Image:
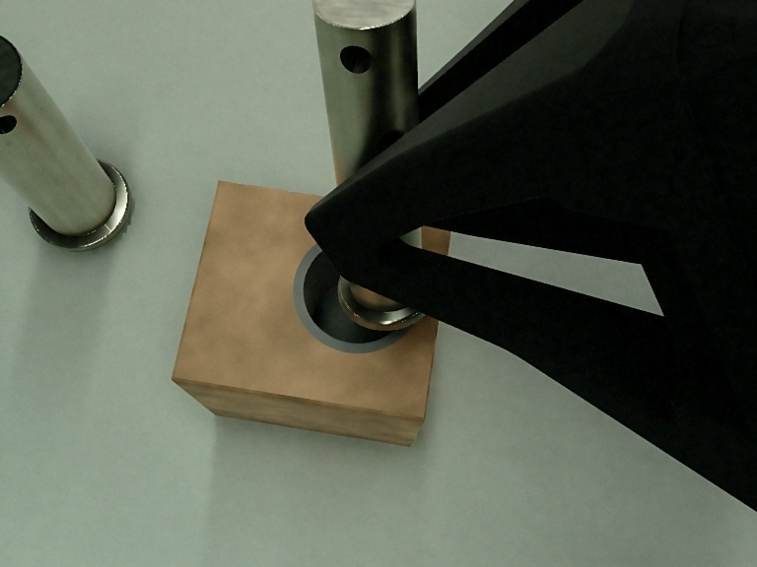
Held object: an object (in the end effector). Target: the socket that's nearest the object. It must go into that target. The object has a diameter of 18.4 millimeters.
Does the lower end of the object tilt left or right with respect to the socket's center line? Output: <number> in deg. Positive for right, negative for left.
4.8
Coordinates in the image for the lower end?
[386, 292]
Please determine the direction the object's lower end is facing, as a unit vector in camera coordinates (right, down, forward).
[0.06, 0.62, 0.79]
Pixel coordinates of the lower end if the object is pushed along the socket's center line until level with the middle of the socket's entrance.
[386, 297]
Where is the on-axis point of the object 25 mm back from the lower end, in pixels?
[379, 201]
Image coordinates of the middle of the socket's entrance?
[358, 289]
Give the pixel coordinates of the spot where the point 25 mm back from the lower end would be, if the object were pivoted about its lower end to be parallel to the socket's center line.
[391, 247]
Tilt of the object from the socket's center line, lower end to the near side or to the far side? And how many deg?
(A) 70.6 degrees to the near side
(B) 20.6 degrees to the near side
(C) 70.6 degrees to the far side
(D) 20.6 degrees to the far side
B
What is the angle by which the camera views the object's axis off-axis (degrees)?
37.5
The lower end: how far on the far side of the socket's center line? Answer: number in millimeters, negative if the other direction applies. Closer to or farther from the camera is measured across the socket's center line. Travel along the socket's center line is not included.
-1
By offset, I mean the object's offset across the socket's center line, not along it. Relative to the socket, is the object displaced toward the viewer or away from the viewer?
Toward the viewer
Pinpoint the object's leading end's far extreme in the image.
[389, 255]
